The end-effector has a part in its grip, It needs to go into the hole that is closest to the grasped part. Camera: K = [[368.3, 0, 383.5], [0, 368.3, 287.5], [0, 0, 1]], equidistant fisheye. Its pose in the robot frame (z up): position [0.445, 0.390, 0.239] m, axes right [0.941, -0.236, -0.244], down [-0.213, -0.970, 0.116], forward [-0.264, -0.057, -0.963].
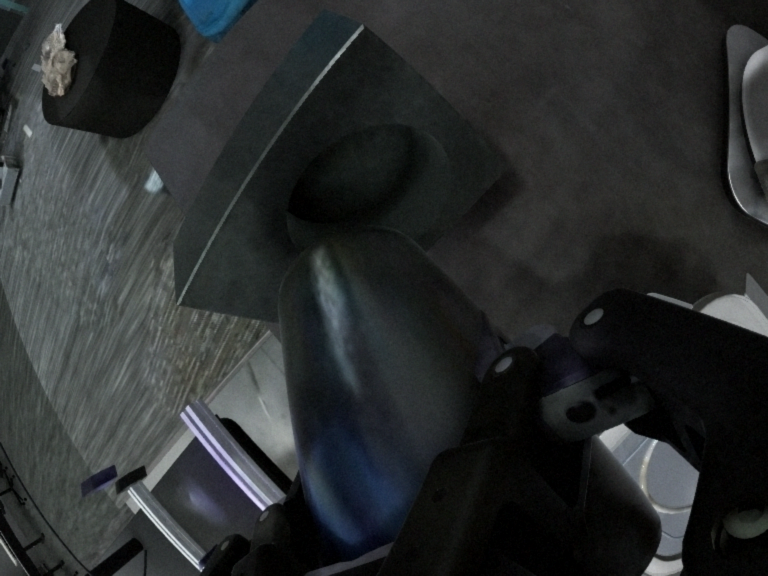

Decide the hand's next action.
Swing the part's rear end 3° away from the viewer, pivoting on its leading end. Move the part 25 mm to the right and 10 mm toward the viewer. Then slide it straight in.

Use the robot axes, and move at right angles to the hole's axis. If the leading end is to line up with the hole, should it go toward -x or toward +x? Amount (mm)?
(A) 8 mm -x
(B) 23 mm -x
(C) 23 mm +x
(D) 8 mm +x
C

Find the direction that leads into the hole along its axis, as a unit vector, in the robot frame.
[-0.38, 0.76, -0.52]

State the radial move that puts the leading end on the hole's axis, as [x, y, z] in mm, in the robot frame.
[23.2, 13.0, 1.9]

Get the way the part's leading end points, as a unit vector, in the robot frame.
[-0.37, 0.73, -0.57]

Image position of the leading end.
(351, 284)

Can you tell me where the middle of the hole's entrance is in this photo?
(374, 205)

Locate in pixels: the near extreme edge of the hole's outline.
(341, 137)

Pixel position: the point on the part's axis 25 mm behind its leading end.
(374, 332)

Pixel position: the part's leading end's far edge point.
(375, 318)

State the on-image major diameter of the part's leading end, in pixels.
149

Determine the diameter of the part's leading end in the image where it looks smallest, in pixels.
97

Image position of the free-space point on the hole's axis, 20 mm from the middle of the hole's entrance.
(395, 235)

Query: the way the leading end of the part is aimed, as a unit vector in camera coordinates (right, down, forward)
[-0.39, -0.70, 0.61]

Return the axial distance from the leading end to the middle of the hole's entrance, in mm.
22

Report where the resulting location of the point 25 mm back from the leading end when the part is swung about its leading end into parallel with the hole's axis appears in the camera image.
(376, 334)

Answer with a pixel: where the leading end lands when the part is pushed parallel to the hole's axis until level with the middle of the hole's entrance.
(333, 249)
